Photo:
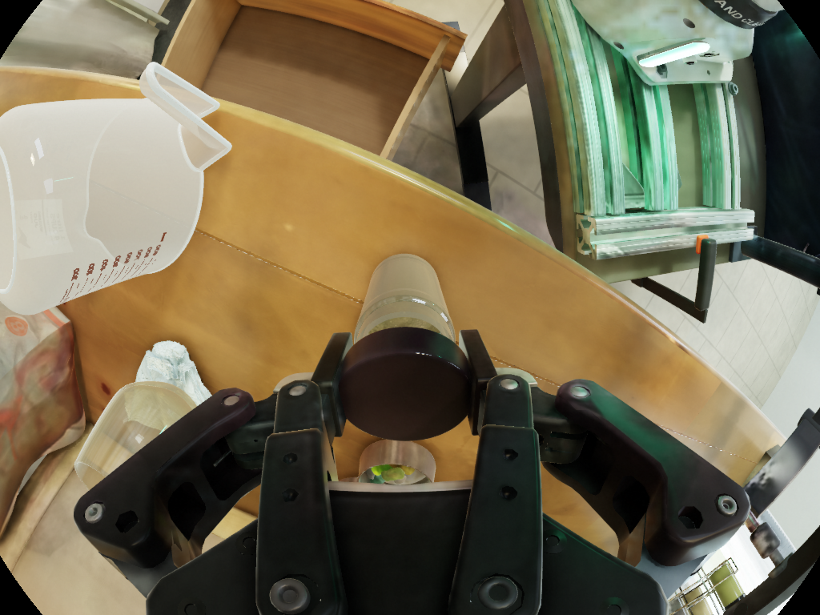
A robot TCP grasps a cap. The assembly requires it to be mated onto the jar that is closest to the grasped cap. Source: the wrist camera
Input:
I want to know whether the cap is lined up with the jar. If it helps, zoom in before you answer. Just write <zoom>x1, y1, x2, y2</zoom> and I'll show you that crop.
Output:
<zoom>320, 250, 520, 450</zoom>
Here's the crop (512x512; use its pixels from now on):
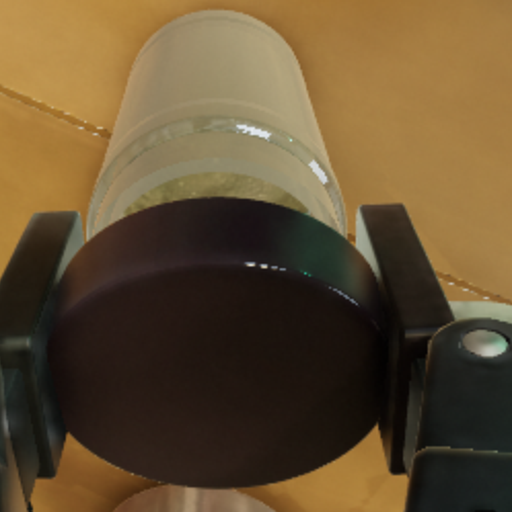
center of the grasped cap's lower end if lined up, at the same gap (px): [217, 326]
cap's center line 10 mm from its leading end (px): [218, 383]
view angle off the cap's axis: 45.7°
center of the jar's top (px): [217, 278]
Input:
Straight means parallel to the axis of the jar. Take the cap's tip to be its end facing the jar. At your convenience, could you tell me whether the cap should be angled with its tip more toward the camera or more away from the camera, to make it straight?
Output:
Away
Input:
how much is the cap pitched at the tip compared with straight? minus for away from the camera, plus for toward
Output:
+11.5°
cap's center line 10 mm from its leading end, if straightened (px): [219, 371]
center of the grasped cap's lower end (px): [218, 326]
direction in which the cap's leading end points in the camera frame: [-0.01, -0.55, 0.83]
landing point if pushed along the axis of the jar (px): [218, 278]
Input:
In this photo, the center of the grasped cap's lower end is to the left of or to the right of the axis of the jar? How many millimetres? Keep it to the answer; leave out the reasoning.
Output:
right, 0.2 mm
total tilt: 11.5°
